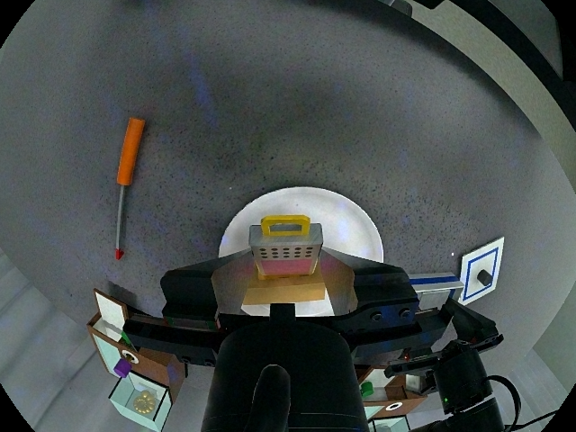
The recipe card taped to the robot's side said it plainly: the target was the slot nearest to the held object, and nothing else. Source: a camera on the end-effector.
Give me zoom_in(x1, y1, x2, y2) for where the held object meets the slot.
zoom_in(210, 160, 340, 290)
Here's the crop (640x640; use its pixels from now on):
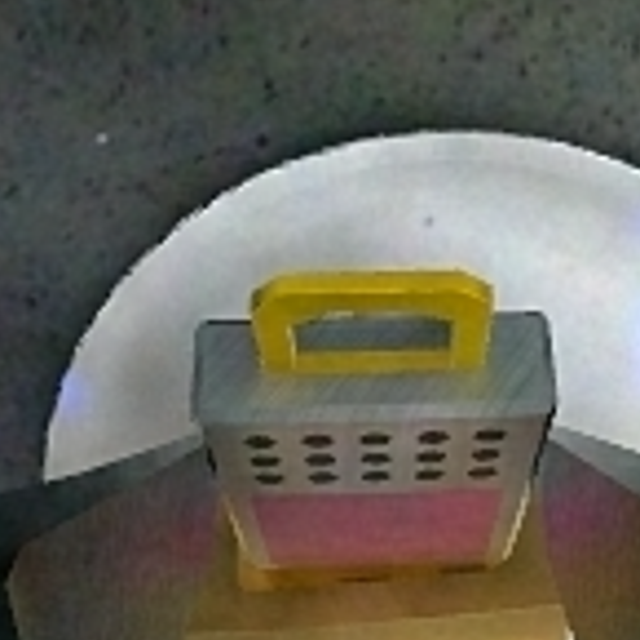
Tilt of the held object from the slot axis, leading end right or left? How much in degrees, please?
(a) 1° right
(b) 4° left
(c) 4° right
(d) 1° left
b
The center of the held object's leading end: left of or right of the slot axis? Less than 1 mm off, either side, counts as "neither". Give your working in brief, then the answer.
Leading end at (377,528), slot at (365,540)
Gap along the axis ≈ 4.9 mm
Pushed straight in, it lands at (380,539)
Its miss has a component of 14.6 px right
Scale that way ≈ 5.11 px/mm
Offset = 14.6 / 5.11 = 2.9 mm
Final answer: Right
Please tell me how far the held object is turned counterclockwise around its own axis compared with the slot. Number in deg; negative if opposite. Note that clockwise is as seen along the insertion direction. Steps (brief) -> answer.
Across its leading end, its midline runs from (248,531) to (506,523)
Matched to the slot, that would run from (248,534) to (506,521)
So it's rolled about 1° clockwise
Final answer: -1
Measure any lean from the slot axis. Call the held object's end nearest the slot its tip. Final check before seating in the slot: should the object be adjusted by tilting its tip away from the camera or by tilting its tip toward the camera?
It should be adjusted by tilting its tip 9° toward the camera.
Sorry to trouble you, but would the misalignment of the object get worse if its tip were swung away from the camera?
Yes
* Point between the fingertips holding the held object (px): (375,445)
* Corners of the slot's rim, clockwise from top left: (238,511), (492,489), (501,569), (236,591)
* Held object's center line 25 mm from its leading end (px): (376,481)
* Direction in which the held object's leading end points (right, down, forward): [0.00, 0.52, 0.85]
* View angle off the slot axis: 26°
